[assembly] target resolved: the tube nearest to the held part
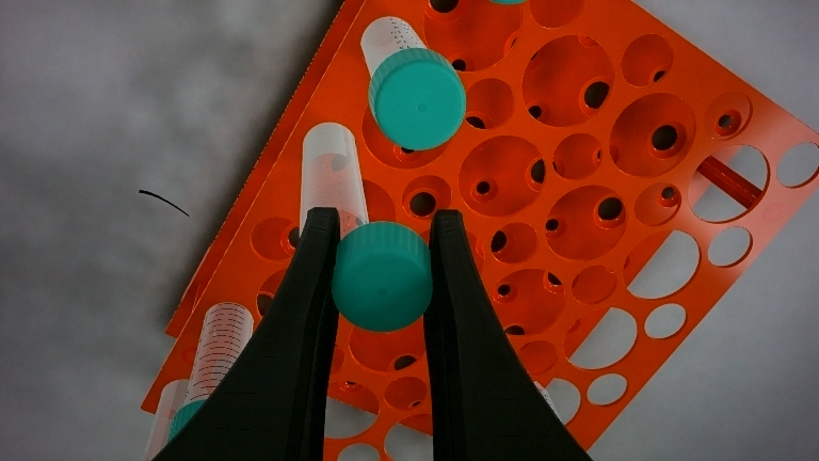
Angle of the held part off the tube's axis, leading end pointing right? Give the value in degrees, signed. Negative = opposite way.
5.6
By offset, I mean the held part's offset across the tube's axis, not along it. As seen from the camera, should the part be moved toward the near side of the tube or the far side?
far
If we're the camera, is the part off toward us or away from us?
toward us
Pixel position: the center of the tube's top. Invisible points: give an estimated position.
(335, 239)
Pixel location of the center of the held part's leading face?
(382, 266)
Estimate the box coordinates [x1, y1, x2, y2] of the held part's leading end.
[332, 221, 432, 308]
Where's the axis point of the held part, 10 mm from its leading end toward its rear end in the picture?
(382, 290)
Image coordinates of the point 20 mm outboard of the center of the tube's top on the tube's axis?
(338, 283)
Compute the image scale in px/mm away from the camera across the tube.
3.8
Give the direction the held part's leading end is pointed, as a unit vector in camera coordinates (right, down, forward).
[-0.03, -0.43, 0.90]
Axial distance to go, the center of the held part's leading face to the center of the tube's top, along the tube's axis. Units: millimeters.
18.0 mm
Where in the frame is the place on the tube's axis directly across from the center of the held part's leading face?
(338, 278)
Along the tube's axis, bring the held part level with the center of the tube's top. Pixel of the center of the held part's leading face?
(375, 228)
